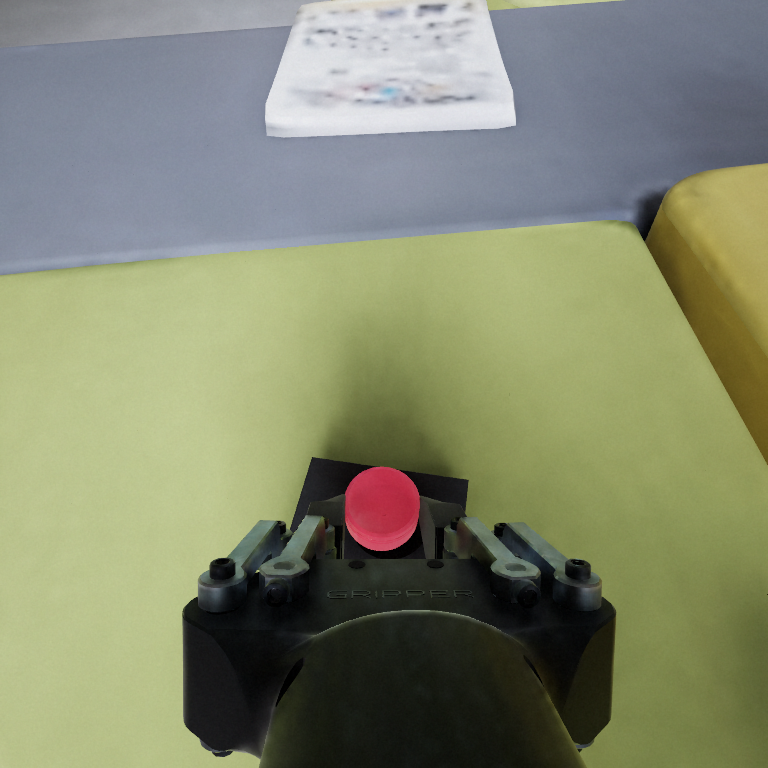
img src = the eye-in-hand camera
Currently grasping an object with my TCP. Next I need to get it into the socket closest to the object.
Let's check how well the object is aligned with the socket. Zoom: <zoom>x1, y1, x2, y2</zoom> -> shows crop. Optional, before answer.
<zoom>290, 410, 470, 590</zoom>
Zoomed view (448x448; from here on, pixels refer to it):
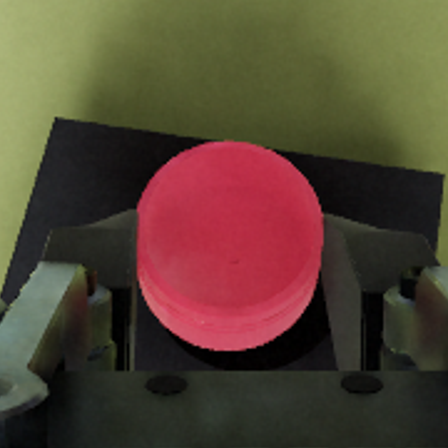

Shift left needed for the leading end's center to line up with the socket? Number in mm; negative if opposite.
-4

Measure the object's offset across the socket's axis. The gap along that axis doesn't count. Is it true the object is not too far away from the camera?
No

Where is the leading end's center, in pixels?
[227, 267]

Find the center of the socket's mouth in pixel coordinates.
[248, 274]

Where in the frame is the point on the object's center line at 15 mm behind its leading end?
[229, 232]

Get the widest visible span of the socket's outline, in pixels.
197 px

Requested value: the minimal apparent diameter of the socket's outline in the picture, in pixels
186 px

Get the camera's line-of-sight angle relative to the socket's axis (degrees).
23°

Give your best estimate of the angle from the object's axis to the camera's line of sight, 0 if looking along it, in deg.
23°

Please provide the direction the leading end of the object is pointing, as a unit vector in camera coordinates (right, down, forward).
[-0.02, 0.60, 0.80]

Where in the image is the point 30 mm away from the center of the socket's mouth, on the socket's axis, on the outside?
[241, 199]

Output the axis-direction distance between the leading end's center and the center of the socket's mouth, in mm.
2 mm

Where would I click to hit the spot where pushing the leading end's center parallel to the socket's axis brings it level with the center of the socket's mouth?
[228, 272]

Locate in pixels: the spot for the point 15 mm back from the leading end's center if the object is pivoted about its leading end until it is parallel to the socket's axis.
[223, 231]
